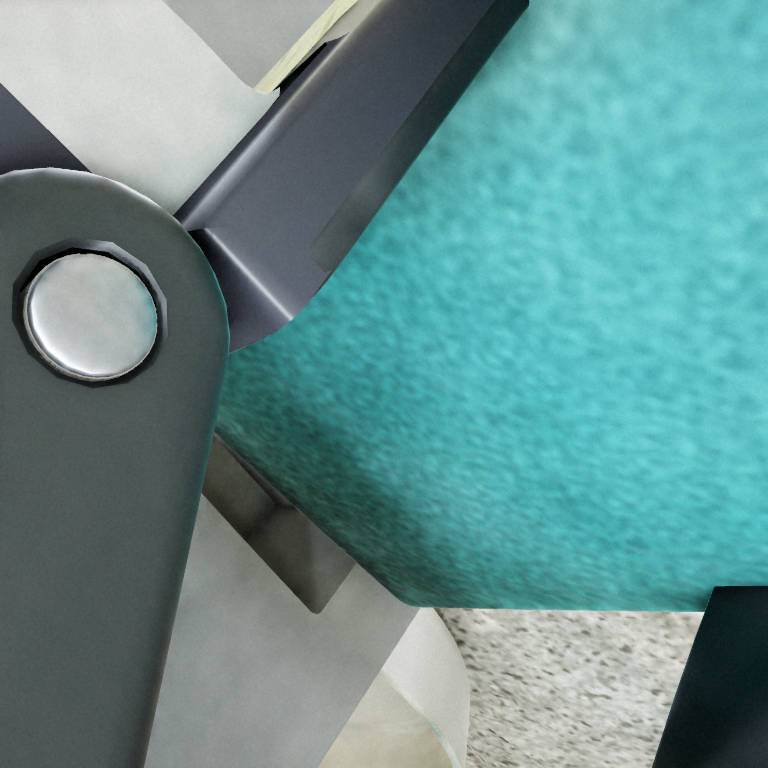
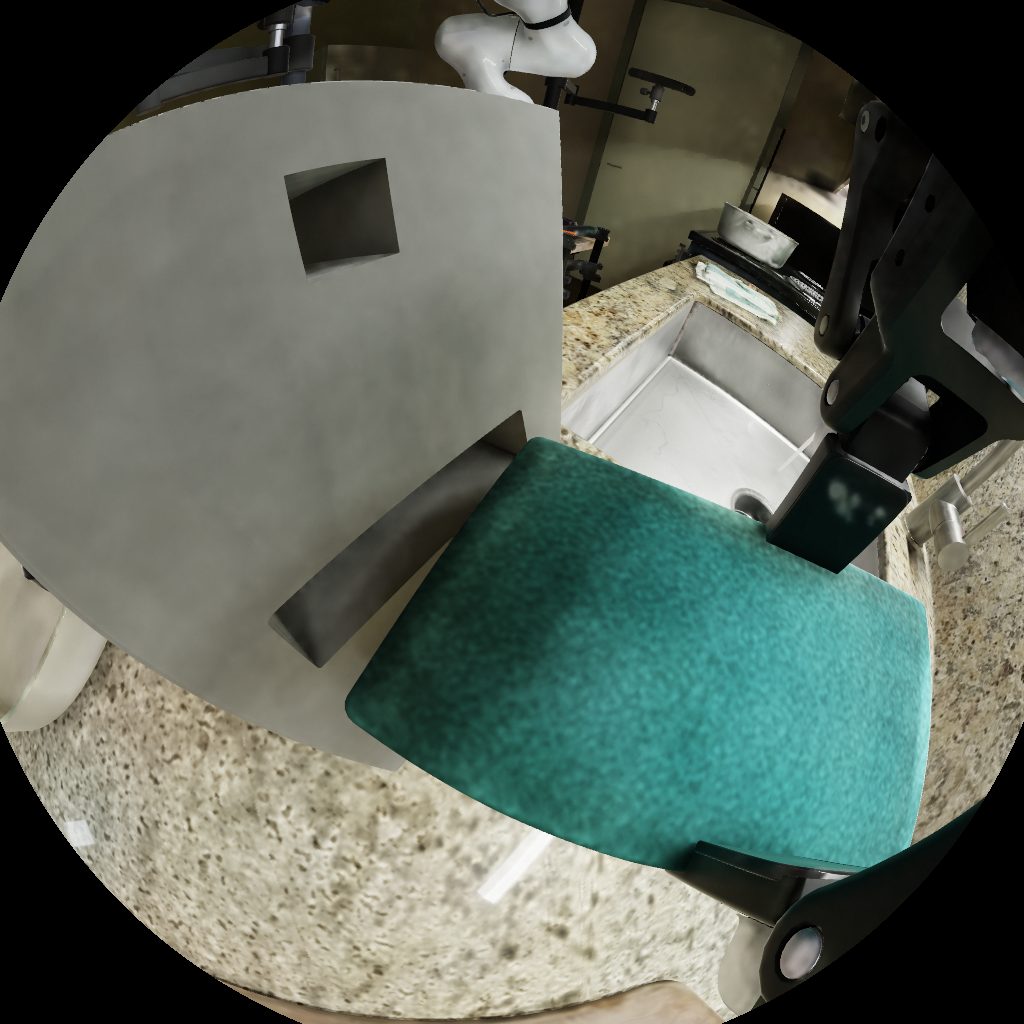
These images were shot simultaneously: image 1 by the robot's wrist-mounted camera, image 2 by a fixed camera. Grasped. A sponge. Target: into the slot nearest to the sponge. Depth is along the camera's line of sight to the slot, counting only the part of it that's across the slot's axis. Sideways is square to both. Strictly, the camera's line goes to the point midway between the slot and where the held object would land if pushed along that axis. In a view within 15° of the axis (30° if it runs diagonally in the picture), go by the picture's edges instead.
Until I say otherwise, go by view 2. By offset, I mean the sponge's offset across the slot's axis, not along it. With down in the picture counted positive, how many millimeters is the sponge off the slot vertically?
4.1 mm
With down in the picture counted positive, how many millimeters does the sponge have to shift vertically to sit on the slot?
-4.1 mm
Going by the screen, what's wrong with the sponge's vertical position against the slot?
It's low
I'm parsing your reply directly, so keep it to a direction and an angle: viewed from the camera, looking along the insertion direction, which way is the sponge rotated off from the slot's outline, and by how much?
counterclockwise 3°
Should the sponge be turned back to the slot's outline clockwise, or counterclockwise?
clockwise
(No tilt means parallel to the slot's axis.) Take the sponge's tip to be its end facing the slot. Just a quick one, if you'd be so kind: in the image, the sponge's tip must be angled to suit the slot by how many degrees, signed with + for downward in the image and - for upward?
-6°
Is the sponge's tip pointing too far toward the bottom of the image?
Yes
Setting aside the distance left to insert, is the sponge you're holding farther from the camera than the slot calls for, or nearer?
Farther
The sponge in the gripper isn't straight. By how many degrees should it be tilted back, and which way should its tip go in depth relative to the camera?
10°, tip away from the camera
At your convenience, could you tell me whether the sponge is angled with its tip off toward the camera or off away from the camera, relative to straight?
Toward
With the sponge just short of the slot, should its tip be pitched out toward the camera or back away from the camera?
Back away from the camera
